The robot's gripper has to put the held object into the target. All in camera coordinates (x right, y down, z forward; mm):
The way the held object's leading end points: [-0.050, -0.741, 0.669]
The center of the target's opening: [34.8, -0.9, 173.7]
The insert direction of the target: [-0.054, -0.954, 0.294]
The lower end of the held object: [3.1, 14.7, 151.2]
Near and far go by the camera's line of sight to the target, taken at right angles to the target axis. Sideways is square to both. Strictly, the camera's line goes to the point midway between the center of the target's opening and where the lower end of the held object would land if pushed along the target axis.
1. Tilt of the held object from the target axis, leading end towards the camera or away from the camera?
Away
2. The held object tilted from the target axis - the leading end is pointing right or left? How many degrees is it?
Left, 3°
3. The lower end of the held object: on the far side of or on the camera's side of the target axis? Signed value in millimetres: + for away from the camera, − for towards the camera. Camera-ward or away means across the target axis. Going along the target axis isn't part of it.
-21.1
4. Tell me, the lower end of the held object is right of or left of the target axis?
Left
